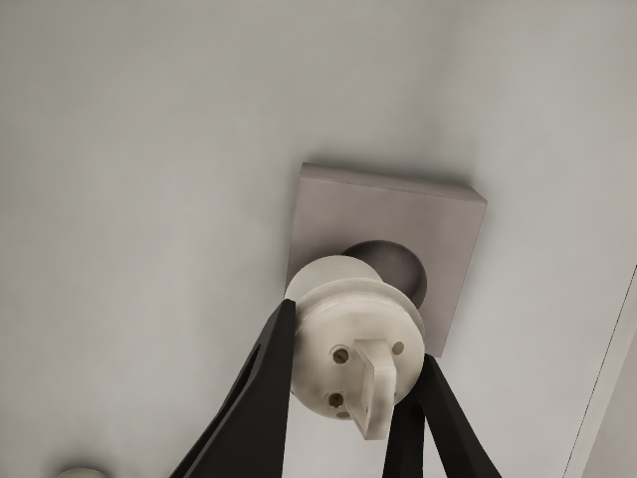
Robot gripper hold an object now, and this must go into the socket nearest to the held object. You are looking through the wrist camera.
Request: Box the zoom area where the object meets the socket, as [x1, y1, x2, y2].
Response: [190, 120, 480, 410]
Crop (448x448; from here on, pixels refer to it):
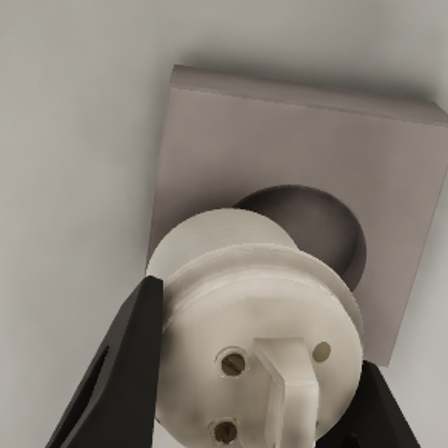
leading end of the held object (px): (224, 280)
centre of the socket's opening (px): (287, 257)
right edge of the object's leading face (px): (301, 267)
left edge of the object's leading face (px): (145, 294)
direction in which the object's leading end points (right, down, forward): [-0.13, -0.34, 0.93]
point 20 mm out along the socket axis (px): (295, 298)
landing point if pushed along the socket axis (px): (223, 265)
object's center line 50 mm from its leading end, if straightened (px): (226, 419)

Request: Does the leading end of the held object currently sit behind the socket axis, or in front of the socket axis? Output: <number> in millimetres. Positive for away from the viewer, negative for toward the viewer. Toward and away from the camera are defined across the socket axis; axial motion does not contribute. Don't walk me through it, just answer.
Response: 0.4

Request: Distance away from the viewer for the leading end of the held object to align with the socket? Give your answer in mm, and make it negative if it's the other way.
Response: -0.4

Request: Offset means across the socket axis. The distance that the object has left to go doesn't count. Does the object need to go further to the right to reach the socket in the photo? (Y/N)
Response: Y

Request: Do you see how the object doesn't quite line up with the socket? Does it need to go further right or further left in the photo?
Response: It needs to go further right.

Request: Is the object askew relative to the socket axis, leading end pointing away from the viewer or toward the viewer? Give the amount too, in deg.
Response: away, 1°

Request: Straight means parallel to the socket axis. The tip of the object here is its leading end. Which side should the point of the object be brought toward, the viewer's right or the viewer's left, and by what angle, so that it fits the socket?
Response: The viewer's right, 9°

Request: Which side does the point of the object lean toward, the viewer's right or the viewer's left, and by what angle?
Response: The viewer's left, 9°
